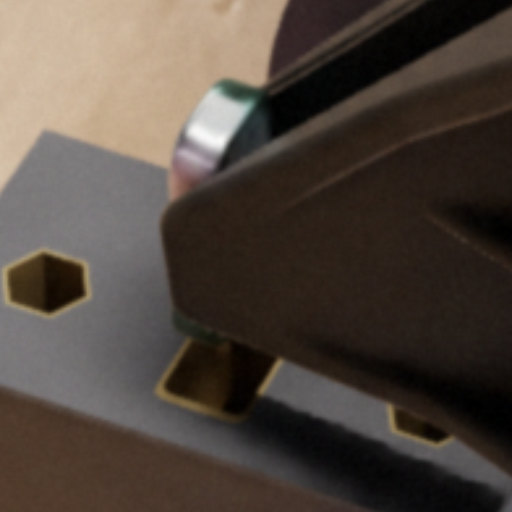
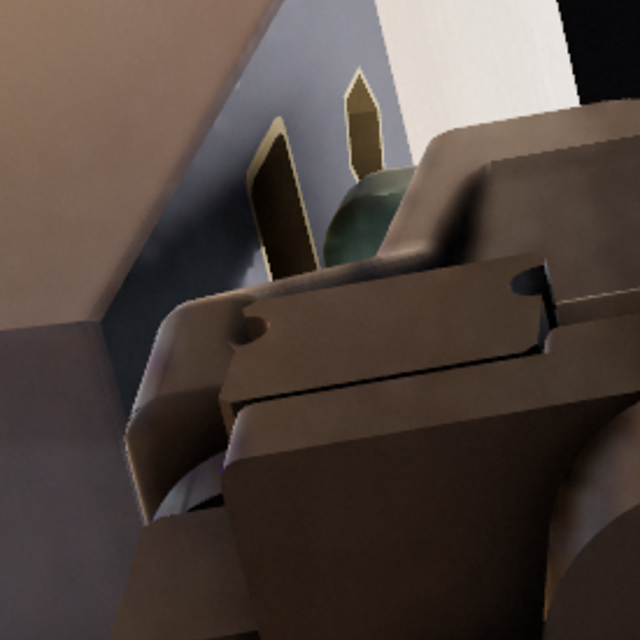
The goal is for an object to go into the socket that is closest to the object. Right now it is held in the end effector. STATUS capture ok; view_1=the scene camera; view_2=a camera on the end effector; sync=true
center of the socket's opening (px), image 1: [237, 346]
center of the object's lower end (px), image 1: [222, 314]
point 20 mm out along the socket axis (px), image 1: [238, 186]
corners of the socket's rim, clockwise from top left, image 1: [232, 276], [313, 302], [241, 417], [159, 390]
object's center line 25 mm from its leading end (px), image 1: [220, 114]
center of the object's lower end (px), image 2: [337, 287]
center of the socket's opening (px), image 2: [297, 281]
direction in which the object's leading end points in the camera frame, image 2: [-0.97, 0.15, 0.21]
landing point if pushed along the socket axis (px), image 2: [312, 290]
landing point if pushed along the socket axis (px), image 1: [222, 326]
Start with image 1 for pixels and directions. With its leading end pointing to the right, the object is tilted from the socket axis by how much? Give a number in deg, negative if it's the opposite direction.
0
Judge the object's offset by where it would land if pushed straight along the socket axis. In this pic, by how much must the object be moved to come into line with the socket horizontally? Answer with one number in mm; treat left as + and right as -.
-1.3 mm
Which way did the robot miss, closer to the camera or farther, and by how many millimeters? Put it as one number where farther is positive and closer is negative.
+2.5 mm
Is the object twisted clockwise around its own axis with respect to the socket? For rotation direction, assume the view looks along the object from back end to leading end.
yes
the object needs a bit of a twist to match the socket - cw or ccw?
ccw
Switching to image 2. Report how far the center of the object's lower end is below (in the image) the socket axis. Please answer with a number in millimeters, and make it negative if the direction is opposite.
0.6
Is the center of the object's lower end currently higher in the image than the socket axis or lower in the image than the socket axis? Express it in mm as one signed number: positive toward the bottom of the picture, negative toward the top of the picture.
0.6
